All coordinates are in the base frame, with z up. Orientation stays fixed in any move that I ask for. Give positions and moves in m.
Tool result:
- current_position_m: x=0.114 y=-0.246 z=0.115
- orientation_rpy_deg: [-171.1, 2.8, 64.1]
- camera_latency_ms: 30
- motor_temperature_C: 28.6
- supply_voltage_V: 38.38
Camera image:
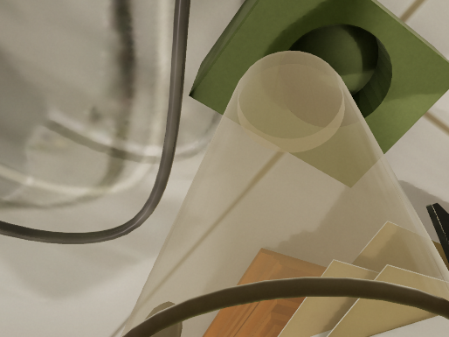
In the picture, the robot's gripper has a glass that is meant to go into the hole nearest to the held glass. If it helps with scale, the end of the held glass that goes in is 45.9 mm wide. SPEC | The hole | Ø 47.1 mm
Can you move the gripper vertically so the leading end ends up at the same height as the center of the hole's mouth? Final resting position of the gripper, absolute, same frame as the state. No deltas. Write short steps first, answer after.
Now at x=0.114 y=-0.246 z=0.115
Move by x=0.000 y=0.000 z=-0.015
x: 0.114 + 0.000 = 0.114
y: -0.246 + 0.000 = -0.246
z: 0.115 - 0.015 = 0.100
Final answer: x=0.114 y=-0.246 z=0.100
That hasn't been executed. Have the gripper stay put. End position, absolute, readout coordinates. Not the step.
x=0.114 y=-0.246 z=0.115
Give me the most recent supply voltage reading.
38.38 V
